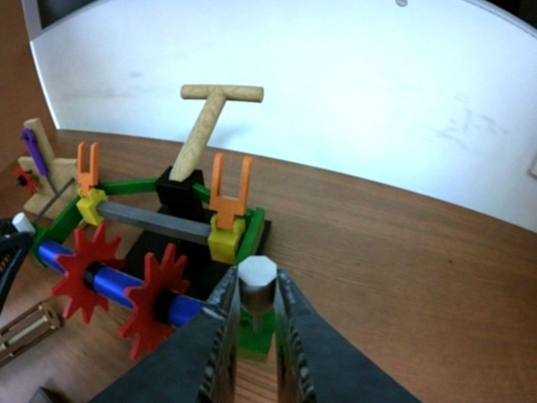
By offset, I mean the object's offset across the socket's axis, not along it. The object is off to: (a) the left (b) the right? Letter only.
b
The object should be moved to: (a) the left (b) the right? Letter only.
a
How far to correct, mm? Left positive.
6 mm
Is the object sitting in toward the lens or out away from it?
in
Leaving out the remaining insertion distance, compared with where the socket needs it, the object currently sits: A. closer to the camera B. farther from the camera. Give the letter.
A
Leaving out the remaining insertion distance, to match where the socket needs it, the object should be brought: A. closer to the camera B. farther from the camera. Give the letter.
B
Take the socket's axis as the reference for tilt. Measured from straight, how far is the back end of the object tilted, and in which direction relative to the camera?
6°, away from the camera
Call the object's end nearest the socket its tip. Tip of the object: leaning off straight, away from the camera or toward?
Toward
